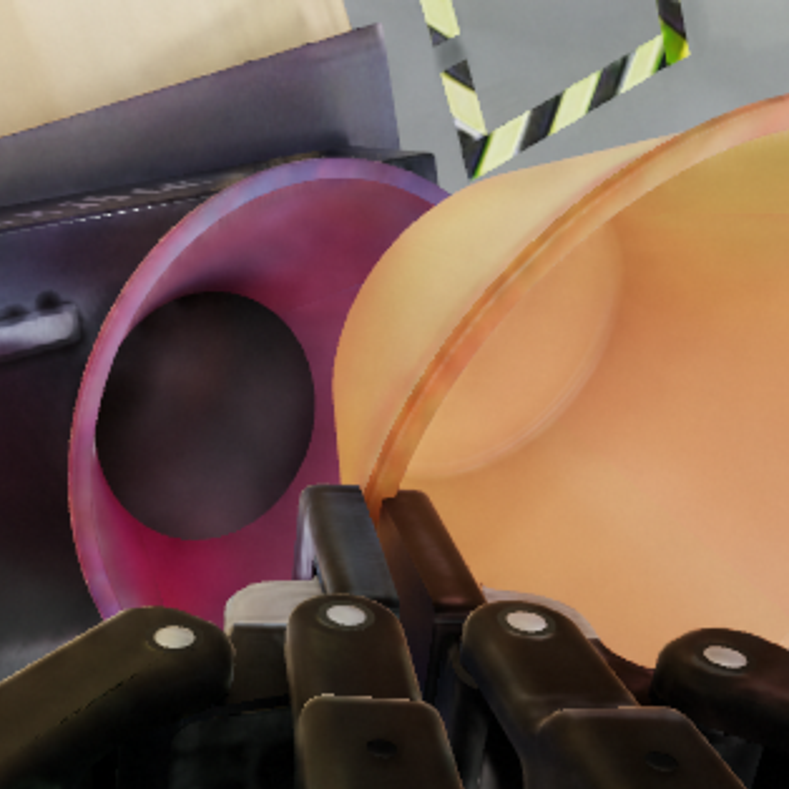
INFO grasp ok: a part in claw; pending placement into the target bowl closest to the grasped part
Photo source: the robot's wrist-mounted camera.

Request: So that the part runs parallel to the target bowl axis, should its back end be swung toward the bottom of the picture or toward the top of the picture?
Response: up
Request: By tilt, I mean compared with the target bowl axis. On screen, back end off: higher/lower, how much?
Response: Lower, 21°
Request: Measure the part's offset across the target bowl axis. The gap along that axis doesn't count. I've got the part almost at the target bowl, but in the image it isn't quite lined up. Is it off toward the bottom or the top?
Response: top
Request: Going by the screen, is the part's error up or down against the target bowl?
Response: The error is up on the screen.
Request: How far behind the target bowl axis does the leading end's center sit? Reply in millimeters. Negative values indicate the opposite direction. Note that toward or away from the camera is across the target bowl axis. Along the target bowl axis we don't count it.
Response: 7.3
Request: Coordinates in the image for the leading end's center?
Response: (476, 333)
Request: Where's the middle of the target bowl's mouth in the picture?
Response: (334, 456)
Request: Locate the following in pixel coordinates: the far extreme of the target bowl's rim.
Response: (526, 485)
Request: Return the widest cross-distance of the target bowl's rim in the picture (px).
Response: 536 px
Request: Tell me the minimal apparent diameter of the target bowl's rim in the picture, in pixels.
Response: 430 px
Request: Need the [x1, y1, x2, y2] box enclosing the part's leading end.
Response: [330, 170, 614, 474]
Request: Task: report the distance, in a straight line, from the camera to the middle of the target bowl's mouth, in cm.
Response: 25.1 cm
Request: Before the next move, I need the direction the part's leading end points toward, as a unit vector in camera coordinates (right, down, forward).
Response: [-0.36, -0.53, 0.76]
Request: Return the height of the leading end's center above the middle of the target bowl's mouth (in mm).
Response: 25.8 mm
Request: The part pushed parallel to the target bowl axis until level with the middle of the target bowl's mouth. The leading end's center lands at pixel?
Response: (390, 324)
